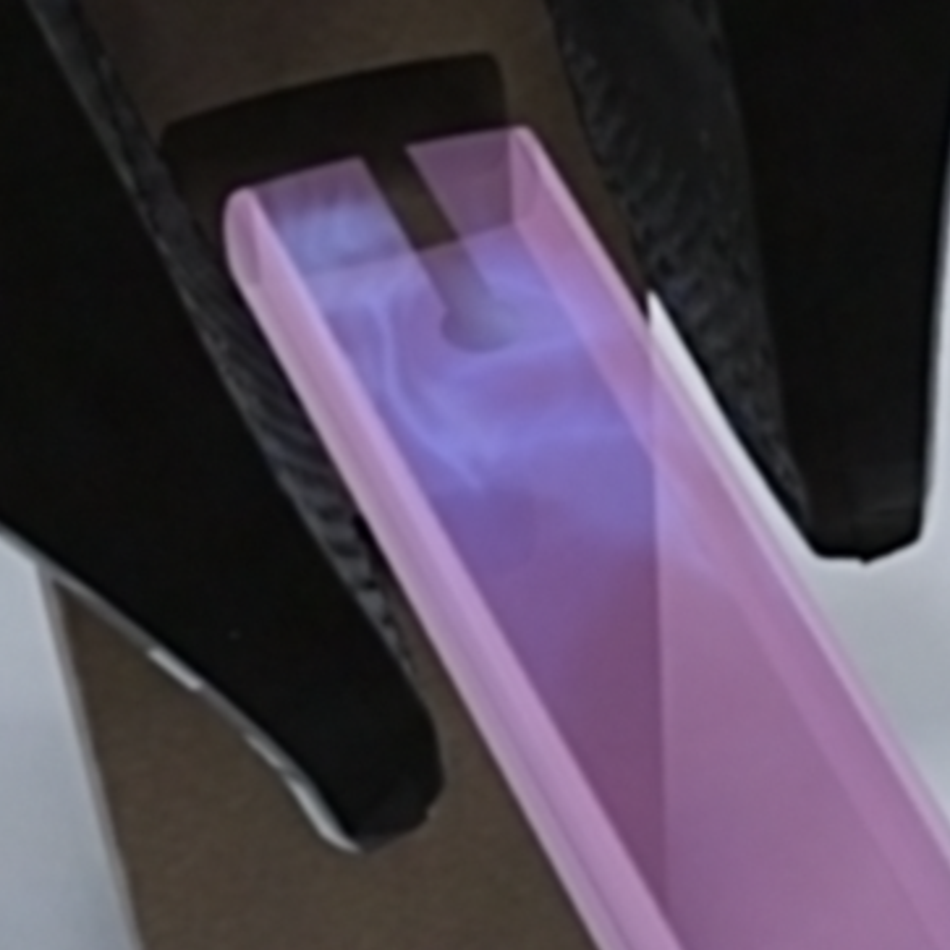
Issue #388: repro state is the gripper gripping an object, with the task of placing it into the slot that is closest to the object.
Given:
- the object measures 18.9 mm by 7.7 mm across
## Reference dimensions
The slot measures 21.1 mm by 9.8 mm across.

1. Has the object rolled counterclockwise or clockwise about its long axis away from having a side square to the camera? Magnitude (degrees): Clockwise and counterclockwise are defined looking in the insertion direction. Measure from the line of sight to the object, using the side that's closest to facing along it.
20° clockwise
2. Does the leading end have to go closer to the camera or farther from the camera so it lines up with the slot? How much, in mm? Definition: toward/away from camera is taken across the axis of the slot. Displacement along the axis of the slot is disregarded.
1.8 mm closer
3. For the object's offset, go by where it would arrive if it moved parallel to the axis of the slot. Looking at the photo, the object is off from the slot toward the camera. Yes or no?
No
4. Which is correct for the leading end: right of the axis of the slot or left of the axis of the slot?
Right
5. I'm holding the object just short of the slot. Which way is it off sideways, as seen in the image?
Right.
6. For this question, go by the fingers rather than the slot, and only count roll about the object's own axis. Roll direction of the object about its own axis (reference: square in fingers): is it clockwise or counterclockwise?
Clockwise
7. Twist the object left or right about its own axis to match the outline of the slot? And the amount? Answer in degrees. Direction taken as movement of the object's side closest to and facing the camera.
1° left
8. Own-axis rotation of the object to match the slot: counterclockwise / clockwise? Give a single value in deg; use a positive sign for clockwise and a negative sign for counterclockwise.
-1
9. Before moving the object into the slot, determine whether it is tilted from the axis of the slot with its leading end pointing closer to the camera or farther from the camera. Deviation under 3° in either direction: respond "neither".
neither
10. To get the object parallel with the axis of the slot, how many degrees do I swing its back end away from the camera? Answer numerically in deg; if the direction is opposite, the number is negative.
-1
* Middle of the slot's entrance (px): [339, 147]
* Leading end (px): [386, 205]
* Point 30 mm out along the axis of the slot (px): [509, 449]
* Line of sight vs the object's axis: 38°
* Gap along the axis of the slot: 5.0 mm
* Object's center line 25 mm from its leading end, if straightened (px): [534, 464]
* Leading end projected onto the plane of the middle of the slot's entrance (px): [362, 162]
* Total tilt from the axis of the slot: 1°
